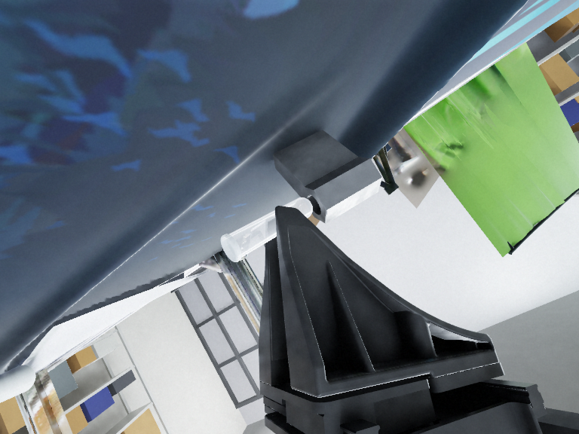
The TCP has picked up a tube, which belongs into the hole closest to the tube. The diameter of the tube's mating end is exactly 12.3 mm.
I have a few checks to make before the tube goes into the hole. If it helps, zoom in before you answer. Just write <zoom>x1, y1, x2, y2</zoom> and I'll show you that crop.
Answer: <zoom>250, 160, 350, 260</zoom>
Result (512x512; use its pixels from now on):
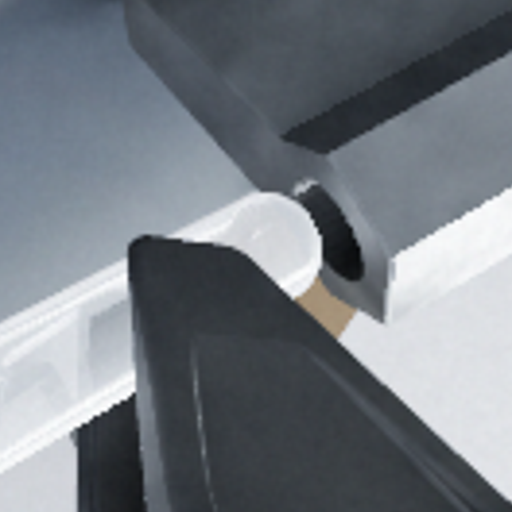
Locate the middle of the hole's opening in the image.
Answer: x=327, y=230
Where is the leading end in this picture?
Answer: x=300, y=229
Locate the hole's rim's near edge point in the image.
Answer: x=347, y=219
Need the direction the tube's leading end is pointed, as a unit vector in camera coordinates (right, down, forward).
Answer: [0.72, -0.41, 0.56]
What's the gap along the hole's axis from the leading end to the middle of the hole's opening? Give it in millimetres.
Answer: 1.3 mm
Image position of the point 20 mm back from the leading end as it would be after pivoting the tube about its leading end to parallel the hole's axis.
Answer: x=148, y=315
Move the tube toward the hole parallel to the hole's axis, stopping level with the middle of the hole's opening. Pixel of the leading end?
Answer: x=309, y=224
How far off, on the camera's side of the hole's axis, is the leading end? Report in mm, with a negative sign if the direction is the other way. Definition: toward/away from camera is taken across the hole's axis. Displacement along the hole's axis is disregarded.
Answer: -4.0
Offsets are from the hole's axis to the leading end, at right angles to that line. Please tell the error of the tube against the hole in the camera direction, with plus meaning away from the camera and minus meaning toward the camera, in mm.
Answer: +4.0 mm
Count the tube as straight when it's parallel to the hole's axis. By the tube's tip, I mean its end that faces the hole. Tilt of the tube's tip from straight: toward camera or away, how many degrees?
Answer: Away, 19°
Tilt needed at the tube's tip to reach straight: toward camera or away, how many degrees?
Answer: Toward, 19°
